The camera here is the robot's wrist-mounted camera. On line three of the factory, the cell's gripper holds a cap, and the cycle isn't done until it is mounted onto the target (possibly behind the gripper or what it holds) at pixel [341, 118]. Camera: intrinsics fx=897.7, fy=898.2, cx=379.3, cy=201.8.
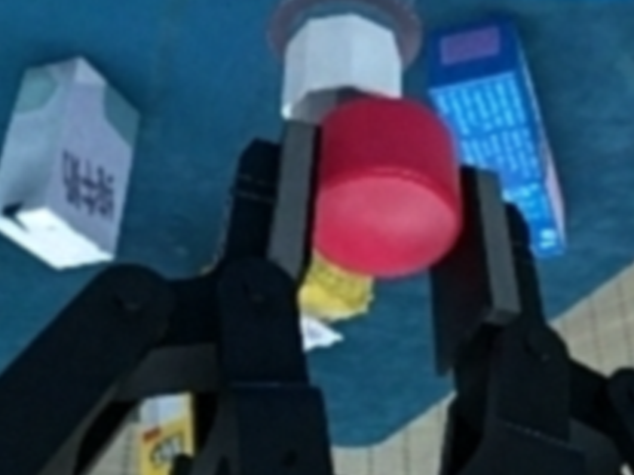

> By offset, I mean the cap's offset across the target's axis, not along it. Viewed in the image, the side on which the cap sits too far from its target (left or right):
Right
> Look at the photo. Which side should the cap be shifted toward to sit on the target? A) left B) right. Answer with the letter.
A
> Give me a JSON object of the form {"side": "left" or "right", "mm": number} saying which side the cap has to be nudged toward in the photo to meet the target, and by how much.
{"side": "left", "mm": 8}
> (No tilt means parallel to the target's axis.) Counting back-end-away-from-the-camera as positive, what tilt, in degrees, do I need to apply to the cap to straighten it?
14 degrees
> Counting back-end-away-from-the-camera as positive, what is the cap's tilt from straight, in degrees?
-14 degrees
